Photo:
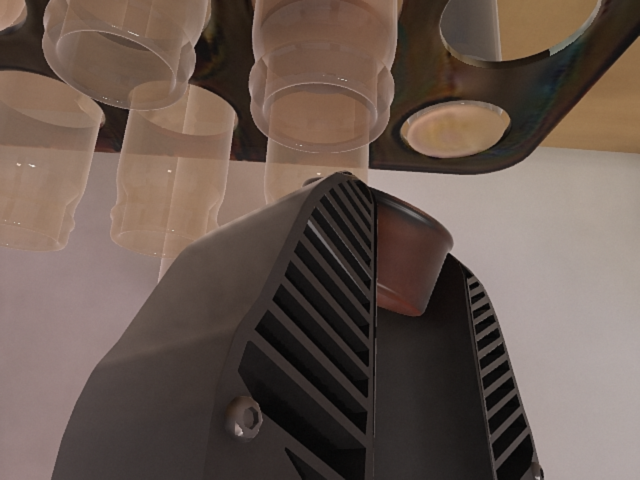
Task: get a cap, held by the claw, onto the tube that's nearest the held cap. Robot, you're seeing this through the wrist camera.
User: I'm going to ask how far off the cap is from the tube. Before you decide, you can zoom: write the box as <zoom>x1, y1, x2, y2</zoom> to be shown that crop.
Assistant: <zoom>250, 0, 610, 360</zoom>
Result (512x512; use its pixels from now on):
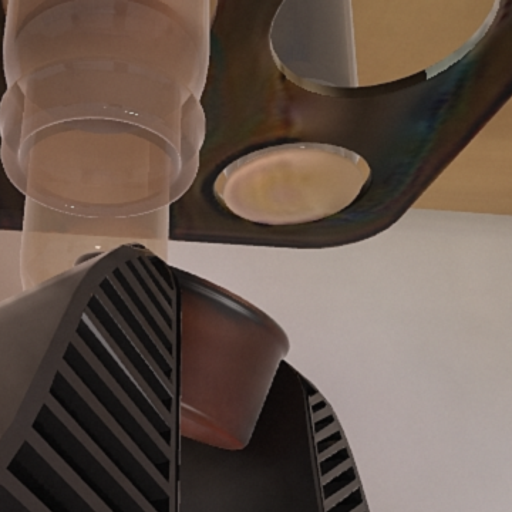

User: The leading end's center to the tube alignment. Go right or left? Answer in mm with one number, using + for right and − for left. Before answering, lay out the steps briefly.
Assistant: Leading end at (179, 305), tube at (99, 172)
Gap along the axis ≈ 15.1 mm
Pushed straight on, it lands at (181, 207)
Its miss has a component of 83.7 px right
Scale that way ≈ 7.3 px/mm
Offset = 83.7 / 7.3 = 11.5 mm
Answer: -11.5

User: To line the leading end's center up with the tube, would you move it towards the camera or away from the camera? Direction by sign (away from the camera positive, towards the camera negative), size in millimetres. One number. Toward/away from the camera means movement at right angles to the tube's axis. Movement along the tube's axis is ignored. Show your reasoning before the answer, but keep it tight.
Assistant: Leading end at (179, 305), tube at (99, 172)
Gap along the axis ≈ 15.1 mm
Pushed straight on, it lands at (181, 207)
Its miss has a component of 32.5 px away from the camera
Scale that way ≈ 3.86 px/mm
Offset = 32.5 / 3.86 = 8.4 mm
Answer: -8.4

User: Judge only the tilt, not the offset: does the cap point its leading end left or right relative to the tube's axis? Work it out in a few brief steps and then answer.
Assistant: Leading end at (179, 305)
10 mm back along its center line: (151, 373)
If it were straight, that would be at (178, 376)
The difference has a component of 26.7 px left
At about 7.6 px/mm, that's 26.7 / 7.6 = 3.5 mm
Its tail end leans asin(3.5 / 10) = 20° that way, so its leading end points right
Answer: Right

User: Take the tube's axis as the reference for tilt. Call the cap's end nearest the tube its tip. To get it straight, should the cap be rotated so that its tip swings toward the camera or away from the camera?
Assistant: Away from the camera

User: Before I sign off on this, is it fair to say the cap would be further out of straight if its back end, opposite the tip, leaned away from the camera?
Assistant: Yes
